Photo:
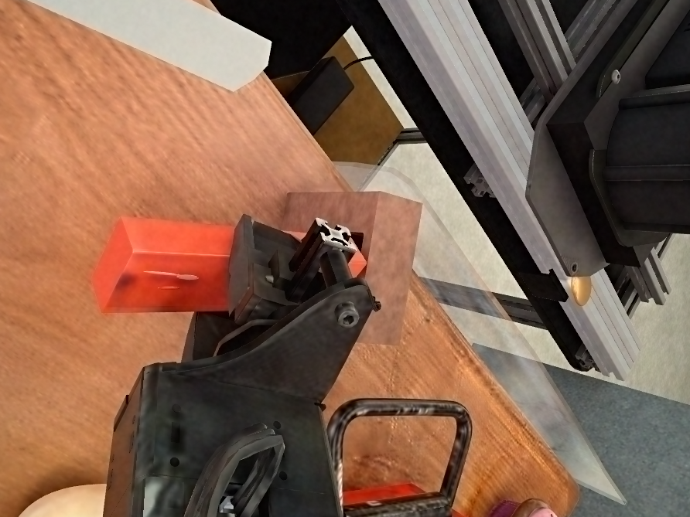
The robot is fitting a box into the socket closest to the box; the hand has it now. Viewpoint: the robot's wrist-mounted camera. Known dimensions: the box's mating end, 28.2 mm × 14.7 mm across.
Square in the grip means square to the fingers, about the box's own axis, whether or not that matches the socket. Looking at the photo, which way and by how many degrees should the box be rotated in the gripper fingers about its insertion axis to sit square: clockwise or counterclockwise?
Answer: counterclockwise, 6°

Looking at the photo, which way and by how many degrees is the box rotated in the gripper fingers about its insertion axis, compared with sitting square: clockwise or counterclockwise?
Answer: clockwise, 6°

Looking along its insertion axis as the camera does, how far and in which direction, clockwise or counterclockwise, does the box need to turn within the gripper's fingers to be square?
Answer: It needs to turn 6° counterclockwise in the fingers.

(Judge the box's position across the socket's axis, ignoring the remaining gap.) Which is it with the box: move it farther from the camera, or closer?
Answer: Move it farther from the camera, 2.1 mm.

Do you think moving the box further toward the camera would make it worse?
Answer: Yes

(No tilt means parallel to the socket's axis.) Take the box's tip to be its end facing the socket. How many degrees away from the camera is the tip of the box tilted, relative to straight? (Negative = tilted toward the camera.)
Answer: 6°

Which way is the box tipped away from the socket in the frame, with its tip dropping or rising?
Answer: rising

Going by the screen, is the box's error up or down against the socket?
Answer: The error is down on the screen.

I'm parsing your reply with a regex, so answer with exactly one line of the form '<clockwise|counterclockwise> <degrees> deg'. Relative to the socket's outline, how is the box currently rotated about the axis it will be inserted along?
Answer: clockwise 42 deg
